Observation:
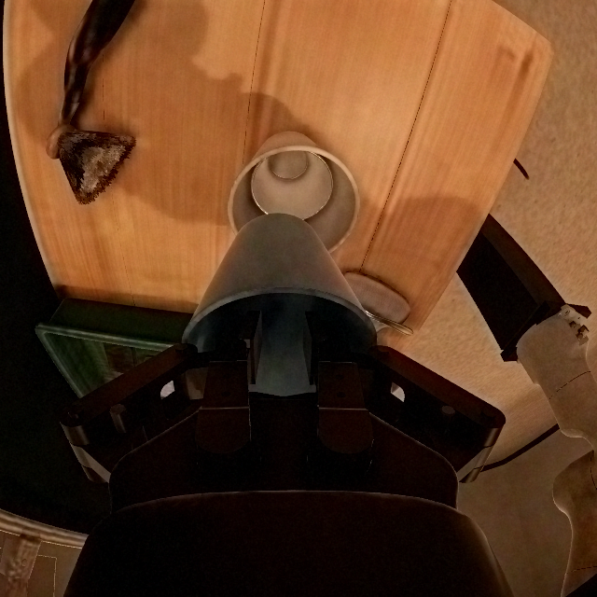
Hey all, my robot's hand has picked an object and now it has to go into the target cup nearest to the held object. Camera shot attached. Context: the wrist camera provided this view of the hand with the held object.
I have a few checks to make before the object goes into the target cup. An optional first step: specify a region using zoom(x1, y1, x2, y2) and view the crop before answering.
zoom(110, 80, 430, 400)
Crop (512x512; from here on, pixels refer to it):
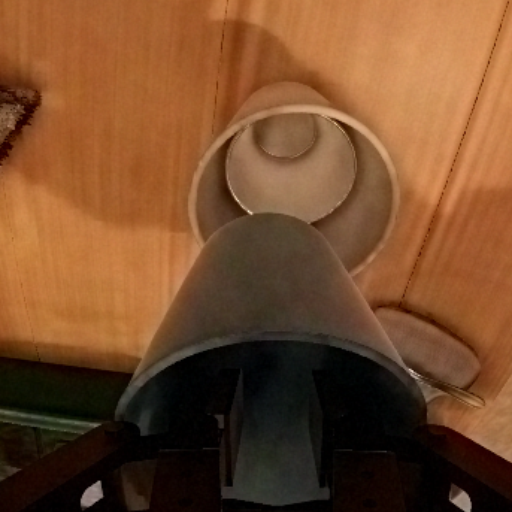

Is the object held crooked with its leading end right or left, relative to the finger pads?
Left

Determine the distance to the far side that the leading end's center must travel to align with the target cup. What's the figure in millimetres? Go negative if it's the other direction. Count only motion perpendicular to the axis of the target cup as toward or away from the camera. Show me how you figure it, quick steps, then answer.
Leading end at [266, 269], target cup at [295, 210]
Gap along the axis ≈ 34.4 mm
Pushed straight in, it lands at [265, 224]
Its miss has a component of 11.9 px to the far side
Scale that way ≈ 2.02 px/mm
Offset = 11.9 / 2.02 = 5.9 mm
=> -5.9

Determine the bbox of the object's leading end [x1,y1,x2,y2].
[199, 210, 333, 319]

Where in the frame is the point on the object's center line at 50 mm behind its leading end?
[268, 366]

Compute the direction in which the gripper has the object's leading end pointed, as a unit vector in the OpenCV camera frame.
[-0.07, -0.70, 0.71]

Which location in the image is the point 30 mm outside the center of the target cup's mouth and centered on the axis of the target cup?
[299, 247]
